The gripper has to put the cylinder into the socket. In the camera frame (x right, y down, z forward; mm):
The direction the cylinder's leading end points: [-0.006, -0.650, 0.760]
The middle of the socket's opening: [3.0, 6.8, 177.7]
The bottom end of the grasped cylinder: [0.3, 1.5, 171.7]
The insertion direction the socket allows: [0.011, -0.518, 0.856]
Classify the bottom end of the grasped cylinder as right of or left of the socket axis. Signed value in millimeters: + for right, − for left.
-2.7
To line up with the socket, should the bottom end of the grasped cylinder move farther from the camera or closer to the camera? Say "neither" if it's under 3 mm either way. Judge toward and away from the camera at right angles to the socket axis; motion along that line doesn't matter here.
Farther
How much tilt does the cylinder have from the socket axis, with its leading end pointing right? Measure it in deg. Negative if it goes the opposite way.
-1
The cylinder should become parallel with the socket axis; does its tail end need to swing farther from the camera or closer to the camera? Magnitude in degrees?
9° closer
